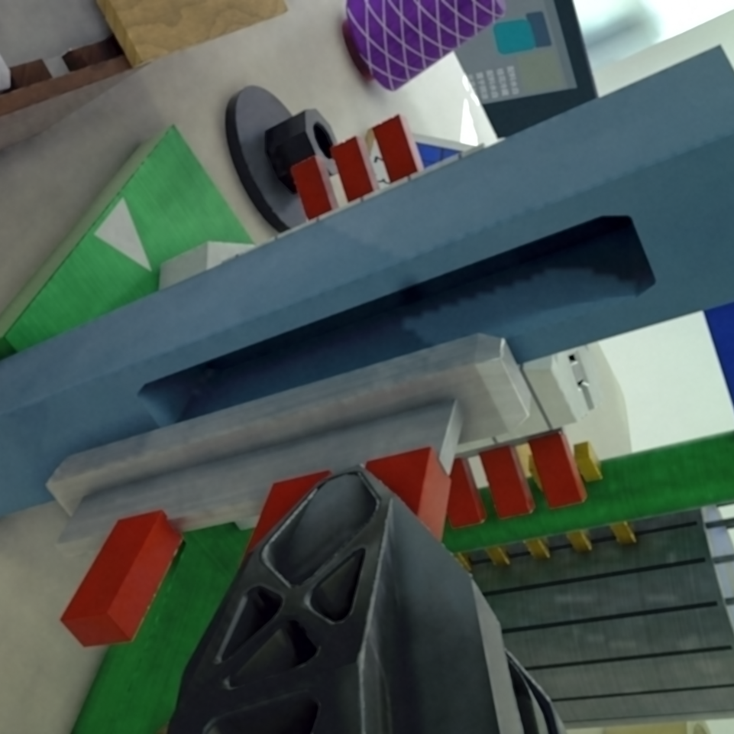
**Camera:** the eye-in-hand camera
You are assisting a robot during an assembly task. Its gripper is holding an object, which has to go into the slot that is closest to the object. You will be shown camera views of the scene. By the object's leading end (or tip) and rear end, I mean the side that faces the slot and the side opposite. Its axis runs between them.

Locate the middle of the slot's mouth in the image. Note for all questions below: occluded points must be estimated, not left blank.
(356, 346)

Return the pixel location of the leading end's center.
(261, 432)

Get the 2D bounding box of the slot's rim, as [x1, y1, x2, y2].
[131, 206, 660, 443]

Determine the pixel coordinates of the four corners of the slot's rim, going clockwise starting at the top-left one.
(131, 388), (626, 206), (660, 290), (171, 443)

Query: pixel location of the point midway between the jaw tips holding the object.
(346, 520)

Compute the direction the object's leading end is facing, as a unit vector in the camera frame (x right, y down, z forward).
[0.29, -0.57, 0.77]

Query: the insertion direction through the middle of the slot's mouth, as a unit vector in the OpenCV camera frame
[0.30, -0.56, 0.78]

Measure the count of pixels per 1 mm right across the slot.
6.7

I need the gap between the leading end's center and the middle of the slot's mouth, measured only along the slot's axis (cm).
0.8 cm

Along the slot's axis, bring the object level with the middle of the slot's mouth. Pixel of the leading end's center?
(275, 402)

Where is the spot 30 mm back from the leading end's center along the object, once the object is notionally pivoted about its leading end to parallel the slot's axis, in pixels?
(194, 576)

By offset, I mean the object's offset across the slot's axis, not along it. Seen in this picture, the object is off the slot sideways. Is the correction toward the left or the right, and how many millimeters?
Toward the right, 8 mm

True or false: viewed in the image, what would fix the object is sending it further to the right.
True

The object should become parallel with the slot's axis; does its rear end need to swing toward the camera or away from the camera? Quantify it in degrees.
Toward, 1°

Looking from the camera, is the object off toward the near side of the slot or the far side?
Far side

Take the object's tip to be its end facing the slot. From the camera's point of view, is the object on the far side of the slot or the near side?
The far side

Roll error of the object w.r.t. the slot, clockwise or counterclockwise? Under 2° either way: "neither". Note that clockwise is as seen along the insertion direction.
neither
